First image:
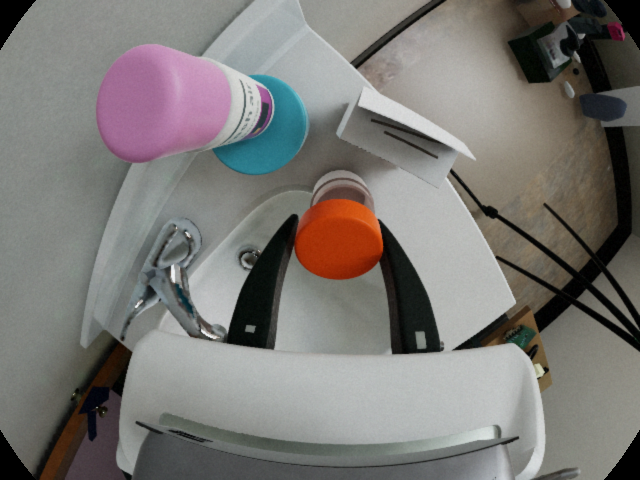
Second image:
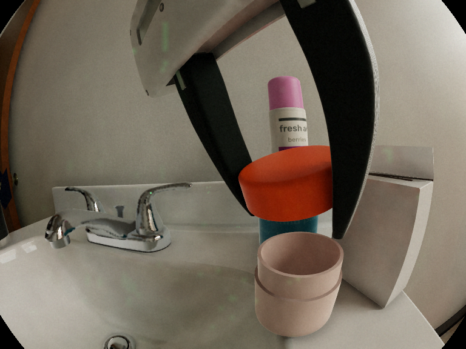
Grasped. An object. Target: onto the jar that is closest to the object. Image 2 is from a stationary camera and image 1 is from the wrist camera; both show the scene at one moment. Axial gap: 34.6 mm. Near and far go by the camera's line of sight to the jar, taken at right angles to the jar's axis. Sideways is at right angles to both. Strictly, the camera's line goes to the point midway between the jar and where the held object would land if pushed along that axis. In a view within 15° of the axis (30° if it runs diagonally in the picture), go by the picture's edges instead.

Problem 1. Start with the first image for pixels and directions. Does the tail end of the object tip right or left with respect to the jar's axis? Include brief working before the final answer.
Leading end at [338, 233]
10 mm back along its center line: [338, 244]
If it were straight, that would be at [339, 240]
The difference has a component of 1.0 px left
At about 1.59 px/mm, that's 1.0 / 1.59 = 0.6 mm
Its tail end leans asin(0.6 / 10) = 3° that way, so its leading end points right
So: left
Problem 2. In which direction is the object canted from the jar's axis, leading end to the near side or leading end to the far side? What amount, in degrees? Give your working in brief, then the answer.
Leading end at [338, 233]
10 mm back along its center line: [338, 244]
If it were straight, that would be at [339, 240]
The difference has a component of 3.8 px to the far side
At about 1.42 px/mm, that's 3.8 / 1.42 = 2.7 mm
Its tail end leans asin(2.7 / 10) = 16° that way, so its leading end points to the near side
So: 16° to the near side
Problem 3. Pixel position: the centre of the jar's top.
[343, 215]
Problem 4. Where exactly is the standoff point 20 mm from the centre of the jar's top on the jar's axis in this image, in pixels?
[344, 225]
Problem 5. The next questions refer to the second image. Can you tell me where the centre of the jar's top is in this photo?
[300, 250]
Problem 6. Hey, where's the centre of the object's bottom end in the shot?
[296, 191]
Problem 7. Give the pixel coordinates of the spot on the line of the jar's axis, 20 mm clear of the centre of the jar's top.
[303, 218]
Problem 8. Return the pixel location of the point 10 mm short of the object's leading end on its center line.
[292, 174]
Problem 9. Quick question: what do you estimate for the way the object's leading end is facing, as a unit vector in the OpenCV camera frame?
[0.30, 0.92, 0.27]
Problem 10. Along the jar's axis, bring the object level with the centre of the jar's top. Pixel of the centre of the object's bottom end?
[294, 248]
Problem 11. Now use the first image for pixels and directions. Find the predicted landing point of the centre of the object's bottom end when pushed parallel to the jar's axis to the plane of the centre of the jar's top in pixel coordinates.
[337, 215]
